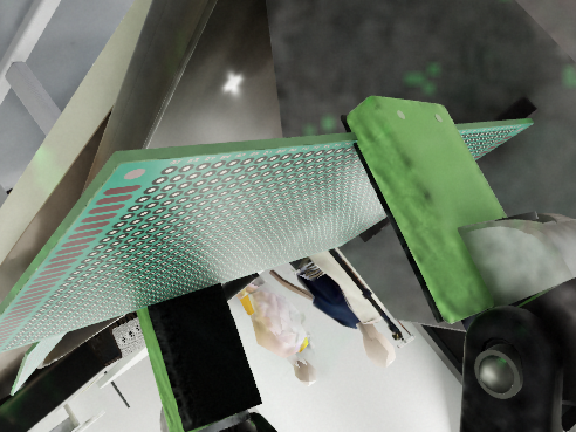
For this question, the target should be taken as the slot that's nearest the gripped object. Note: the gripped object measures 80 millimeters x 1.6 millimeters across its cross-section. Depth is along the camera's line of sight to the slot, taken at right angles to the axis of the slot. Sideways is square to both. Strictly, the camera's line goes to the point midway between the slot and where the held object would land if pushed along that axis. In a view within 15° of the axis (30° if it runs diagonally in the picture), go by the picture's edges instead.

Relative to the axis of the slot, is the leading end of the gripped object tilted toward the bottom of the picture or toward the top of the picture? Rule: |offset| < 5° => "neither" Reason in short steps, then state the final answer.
Leading end at (422, 191)
50 mm back along its center line: (316, 216)
If it were straight, that would be at (325, 274)
The difference has a component of 48.8 px toward the top of the picture
At about 4.08 px/mm, that's 48.8 / 4.08 = 12.0 mm
Its tail end leans asin(12.0 / 50) = 14° that way, so its leading end points toward the bottom of the picture
Final answer: down

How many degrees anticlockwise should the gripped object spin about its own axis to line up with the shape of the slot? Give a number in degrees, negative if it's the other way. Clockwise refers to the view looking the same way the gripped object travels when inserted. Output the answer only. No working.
3

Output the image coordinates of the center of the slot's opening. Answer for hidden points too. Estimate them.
(431, 181)

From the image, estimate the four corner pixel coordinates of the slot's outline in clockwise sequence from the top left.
(354, 230), (524, 94), (539, 111), (365, 242)

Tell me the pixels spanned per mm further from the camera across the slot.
2.5

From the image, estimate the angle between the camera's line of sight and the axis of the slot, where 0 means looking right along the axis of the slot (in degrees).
38°

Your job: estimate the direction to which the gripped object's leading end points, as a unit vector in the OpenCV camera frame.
[0.69, -0.07, 0.72]

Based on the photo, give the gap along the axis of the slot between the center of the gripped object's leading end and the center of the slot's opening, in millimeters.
6.4 mm

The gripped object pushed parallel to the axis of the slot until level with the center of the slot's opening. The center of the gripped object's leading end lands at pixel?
(431, 183)
